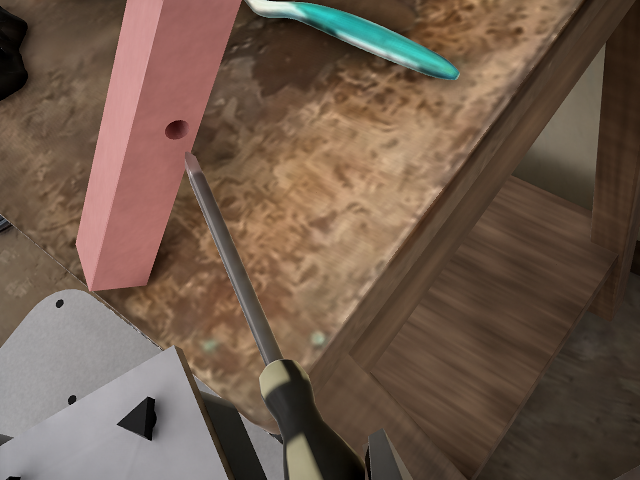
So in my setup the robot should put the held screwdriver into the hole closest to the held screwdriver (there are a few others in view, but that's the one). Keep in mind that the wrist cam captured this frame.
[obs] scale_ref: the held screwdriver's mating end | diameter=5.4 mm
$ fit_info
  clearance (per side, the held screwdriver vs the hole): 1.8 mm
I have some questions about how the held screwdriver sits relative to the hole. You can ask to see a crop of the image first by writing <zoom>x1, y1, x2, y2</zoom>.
<zoom>130, 80, 260, 210</zoom>
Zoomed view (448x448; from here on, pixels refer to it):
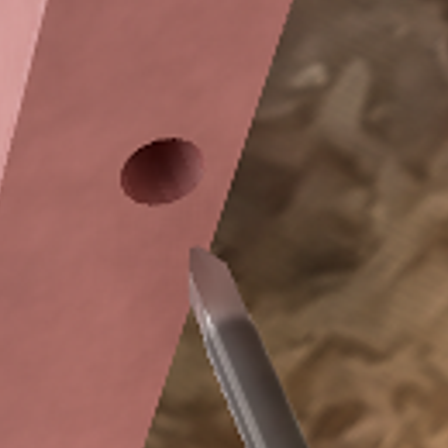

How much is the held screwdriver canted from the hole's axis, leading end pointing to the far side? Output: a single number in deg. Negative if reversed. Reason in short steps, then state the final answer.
If it were straight, the held screwdriver would be seen about 47° from end-on
It's seen about 42° from end-on
Its tail end leans 47 - 42 = 5° to the near side, so its leading end points to the far side
=> 5

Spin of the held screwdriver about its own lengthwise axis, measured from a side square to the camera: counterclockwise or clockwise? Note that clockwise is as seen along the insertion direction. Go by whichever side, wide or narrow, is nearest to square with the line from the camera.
Clockwise

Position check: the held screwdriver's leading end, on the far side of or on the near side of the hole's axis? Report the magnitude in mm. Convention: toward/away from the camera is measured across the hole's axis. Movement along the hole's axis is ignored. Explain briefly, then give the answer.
Leading end at [194, 249], hole at [163, 172]
Gap along the axis ≈ 8.5 mm
Pushed straight in, it lands at [169, 194]
Its miss has a component of 22.6 px to the far side
Scale that way ≈ 7.06 px/mm
Offset = 22.6 / 7.06 = 3.2 mm
=> 3.2 mm to the far side

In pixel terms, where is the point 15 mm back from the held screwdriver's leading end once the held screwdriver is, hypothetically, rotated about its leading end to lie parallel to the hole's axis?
[240, 354]

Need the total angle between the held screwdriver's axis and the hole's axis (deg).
5
